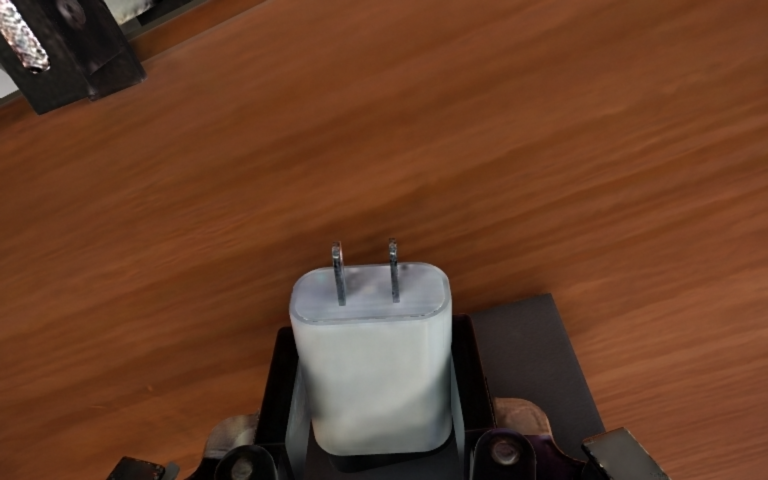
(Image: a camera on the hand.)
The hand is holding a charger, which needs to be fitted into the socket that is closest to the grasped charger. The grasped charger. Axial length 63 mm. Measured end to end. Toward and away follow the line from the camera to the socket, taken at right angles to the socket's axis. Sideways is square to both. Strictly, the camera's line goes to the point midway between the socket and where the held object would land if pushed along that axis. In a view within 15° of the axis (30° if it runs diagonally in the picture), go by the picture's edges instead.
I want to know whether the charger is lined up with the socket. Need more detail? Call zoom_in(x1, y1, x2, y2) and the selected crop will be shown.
zoom_in(180, 140, 520, 480)
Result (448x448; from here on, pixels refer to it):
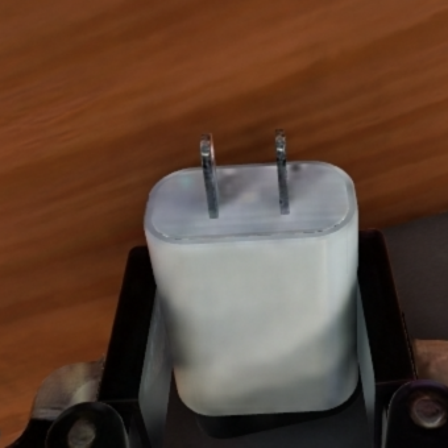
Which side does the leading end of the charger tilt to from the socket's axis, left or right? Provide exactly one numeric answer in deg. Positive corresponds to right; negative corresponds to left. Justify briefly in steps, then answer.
Leading end at (267,369)
50 mm back along its center line: (248,187)
If it were straight, that would be at (178,200)
The difference has a component of 67.5 px right
At about 5.5 px/mm, that's 67.5 / 5.5 = 12.3 mm
Its tail end leans asin(12.3 / 50) = 14° that way, so its leading end points left
Answer: -14
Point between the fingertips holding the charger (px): (258,262)
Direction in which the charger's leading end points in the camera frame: [0.07, 0.83, 0.55]
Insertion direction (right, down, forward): [0.33, 0.79, 0.53]
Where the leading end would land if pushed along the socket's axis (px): (278,390)
